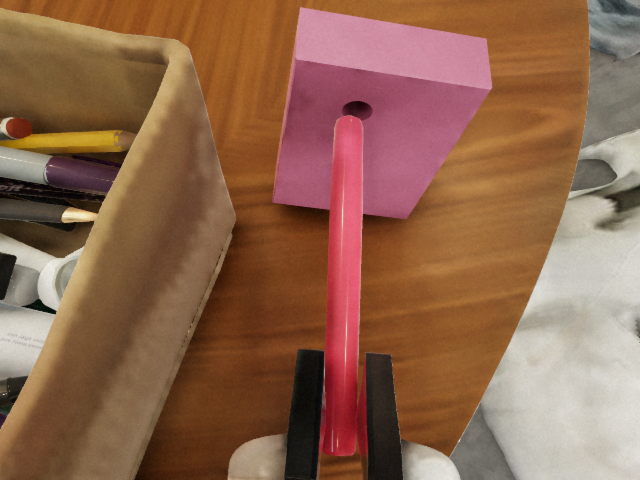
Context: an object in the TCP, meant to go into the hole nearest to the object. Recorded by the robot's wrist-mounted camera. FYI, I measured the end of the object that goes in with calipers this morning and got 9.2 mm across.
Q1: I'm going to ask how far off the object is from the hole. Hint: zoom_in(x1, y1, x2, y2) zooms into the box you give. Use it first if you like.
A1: zoom_in(220, 30, 430, 240)
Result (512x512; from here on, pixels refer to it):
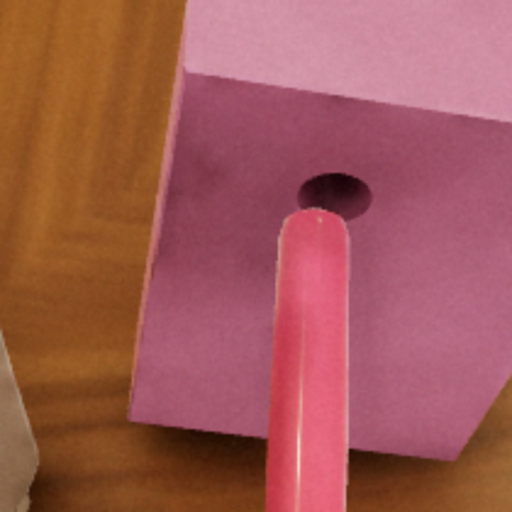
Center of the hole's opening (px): (334, 198)
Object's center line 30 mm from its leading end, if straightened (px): (307, 419)

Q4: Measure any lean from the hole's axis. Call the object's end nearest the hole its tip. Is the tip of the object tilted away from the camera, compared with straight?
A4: No

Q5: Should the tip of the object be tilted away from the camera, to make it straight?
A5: Yes
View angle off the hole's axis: 50°
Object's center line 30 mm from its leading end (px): (307, 439)
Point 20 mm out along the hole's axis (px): (331, 319)
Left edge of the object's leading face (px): (283, 216)
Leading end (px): (314, 217)
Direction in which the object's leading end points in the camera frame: [0.04, -0.96, 0.27]
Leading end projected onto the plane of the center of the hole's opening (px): (316, 153)

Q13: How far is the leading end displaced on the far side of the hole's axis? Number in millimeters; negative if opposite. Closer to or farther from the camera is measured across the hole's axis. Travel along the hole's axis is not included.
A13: -8.8

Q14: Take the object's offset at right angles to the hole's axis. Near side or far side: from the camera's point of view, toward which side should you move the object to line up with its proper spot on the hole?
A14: Far side
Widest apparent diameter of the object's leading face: 63 px
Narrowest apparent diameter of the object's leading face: 30 px
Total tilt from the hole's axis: 11°
